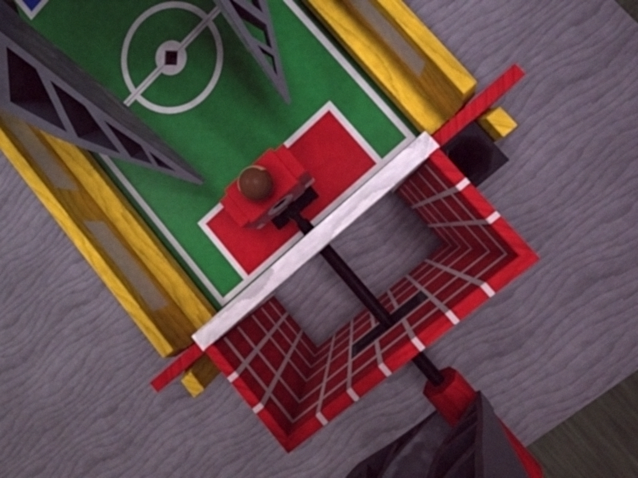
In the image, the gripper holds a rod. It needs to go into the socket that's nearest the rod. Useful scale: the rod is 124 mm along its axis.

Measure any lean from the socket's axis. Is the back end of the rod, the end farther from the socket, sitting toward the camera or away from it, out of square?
Toward the camera

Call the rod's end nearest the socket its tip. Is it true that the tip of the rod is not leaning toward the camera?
Yes

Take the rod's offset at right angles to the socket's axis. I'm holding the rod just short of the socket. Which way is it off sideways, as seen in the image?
Right.
